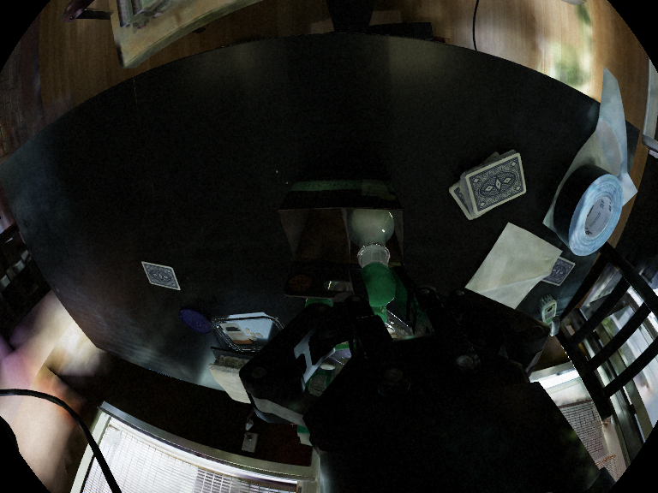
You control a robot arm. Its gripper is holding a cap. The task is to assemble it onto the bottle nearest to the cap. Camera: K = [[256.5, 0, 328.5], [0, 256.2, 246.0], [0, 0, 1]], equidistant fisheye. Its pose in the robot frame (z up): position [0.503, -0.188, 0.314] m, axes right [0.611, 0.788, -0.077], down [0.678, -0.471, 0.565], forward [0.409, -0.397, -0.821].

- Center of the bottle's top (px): (374, 270)
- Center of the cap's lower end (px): (374, 277)
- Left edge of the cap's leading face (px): (357, 280)
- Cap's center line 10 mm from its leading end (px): (377, 285)
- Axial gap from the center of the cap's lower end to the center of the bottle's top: 12.6 mm
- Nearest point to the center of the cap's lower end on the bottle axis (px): (376, 281)
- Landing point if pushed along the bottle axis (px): (373, 266)
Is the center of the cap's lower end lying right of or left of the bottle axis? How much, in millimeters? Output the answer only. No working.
0.9 mm left
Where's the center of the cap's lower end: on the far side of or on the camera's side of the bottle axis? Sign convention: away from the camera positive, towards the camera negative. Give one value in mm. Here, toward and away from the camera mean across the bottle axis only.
-4.0
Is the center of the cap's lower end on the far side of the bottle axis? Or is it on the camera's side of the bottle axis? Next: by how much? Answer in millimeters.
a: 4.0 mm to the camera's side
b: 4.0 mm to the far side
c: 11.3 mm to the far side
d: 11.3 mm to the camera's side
a
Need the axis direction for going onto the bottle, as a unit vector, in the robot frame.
[0.00, 0.00, -1.00]
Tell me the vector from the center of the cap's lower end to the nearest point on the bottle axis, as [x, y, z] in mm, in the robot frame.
[3.9, -1.0, 0.0]
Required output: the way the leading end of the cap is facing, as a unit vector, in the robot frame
[0.06, -0.17, -0.98]
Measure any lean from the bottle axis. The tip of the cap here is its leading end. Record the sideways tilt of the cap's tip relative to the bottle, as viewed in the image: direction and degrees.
Left, 7.4°
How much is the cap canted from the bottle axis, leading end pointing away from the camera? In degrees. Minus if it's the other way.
7.6
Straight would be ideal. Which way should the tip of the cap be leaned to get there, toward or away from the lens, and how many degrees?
Toward the lens, 7.6°
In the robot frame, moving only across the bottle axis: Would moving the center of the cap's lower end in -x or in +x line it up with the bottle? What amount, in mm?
3.9 mm +x
